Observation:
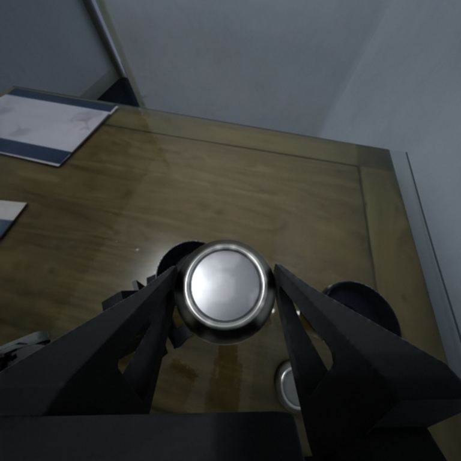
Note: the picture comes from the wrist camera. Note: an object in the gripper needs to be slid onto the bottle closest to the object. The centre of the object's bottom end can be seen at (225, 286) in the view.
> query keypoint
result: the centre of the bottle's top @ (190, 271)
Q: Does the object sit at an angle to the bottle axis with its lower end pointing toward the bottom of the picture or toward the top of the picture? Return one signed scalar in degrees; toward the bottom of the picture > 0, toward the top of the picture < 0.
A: +4
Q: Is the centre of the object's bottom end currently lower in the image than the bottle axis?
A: yes
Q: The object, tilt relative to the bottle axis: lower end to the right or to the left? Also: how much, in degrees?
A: 0°
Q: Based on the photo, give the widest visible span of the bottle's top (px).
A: 73 px
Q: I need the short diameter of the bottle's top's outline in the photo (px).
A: 66 px
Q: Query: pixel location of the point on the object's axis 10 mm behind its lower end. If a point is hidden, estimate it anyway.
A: (225, 282)
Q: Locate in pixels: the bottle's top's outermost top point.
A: (193, 239)
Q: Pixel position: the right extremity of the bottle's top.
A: (224, 272)
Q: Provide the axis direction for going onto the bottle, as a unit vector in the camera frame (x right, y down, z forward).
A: [-0.01, 0.44, 0.90]
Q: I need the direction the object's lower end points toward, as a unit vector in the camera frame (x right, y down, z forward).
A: [-0.02, 0.51, 0.86]
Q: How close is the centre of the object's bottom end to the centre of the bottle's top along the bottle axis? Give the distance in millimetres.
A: Can't tell exactly from this far: probably 28 to 44 mm. A closer look would help.
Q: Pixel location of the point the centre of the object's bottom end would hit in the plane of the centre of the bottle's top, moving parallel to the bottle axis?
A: (226, 291)
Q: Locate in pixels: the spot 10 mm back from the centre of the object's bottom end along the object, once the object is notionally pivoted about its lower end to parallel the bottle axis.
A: (225, 284)
